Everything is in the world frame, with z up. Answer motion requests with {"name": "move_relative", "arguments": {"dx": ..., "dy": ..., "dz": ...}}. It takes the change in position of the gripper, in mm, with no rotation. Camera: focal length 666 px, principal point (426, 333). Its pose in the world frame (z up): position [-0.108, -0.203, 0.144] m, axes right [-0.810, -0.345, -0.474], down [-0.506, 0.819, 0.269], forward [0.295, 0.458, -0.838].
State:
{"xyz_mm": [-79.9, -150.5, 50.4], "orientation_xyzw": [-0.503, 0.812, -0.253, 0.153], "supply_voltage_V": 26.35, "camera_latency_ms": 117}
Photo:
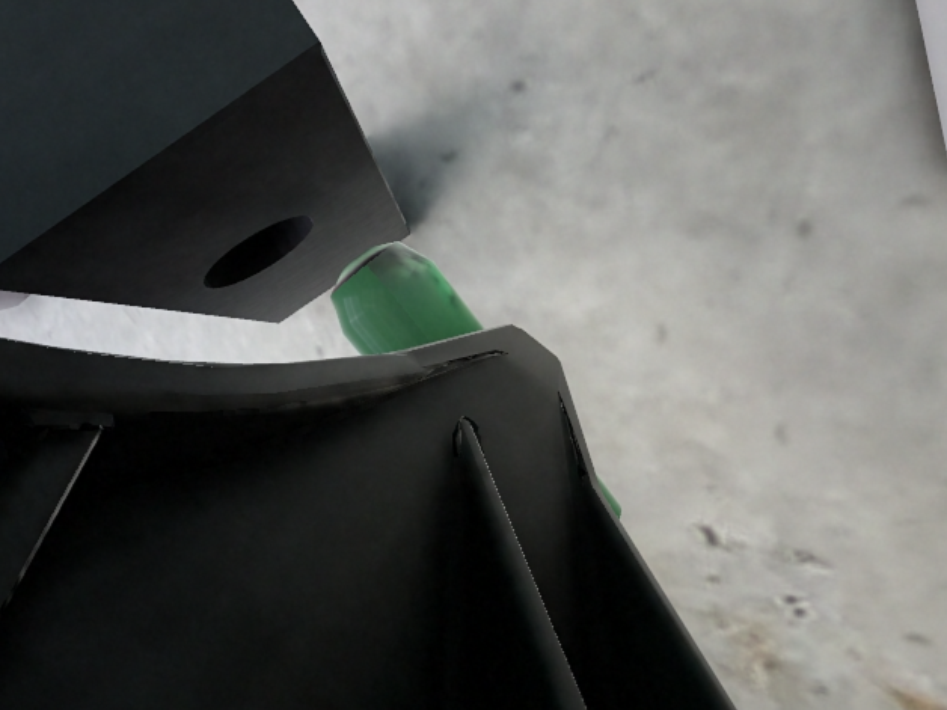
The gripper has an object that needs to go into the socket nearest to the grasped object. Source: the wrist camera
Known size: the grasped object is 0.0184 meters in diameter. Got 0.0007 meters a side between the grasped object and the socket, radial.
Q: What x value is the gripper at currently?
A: -79.9 mm

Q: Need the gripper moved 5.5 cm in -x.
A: {"name": "move_relative", "arguments": {"dx": -55.0, "dy": 0.0, "dz": 0.0}}

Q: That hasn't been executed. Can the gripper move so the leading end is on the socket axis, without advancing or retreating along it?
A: {"name": "move_relative", "arguments": {"dx": 4.9, "dy": 9.2, "dz": 6.4}}
